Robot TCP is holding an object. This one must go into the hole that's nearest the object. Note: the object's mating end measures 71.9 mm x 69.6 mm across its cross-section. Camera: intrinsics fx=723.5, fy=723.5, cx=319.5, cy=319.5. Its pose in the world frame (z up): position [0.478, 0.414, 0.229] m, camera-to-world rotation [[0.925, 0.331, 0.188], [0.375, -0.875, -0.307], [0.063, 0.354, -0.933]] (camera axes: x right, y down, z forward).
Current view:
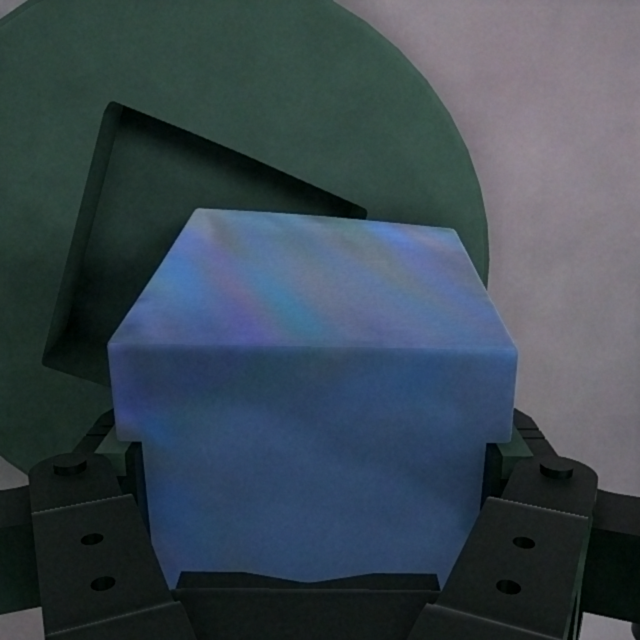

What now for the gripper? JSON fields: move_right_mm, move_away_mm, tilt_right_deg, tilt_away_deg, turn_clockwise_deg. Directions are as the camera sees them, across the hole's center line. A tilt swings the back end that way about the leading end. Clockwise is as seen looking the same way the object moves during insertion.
{"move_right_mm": -33.5, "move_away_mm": -13.6, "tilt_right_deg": 4, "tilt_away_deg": -1, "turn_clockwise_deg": 19}
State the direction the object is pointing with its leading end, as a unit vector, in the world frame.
[0.06, 0.03, -1.00]
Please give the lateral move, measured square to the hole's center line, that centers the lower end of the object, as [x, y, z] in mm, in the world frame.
[-36.1, 2.2, 0.0]
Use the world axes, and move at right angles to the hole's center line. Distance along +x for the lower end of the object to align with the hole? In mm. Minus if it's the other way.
-36
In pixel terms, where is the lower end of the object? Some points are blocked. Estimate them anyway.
(321, 343)
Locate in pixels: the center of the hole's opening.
(200, 286)
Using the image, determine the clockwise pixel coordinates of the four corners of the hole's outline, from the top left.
(109, 99), (378, 206), (276, 441), (31, 362)
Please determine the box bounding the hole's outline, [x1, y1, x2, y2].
[31, 99, 378, 441]
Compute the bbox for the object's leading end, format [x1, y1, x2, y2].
[194, 207, 463, 462]
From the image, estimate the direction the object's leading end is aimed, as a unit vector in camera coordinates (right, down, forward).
[0.01, -0.36, 0.93]
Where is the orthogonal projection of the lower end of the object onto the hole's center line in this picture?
(198, 291)
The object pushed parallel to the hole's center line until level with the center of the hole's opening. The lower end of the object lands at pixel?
(320, 337)
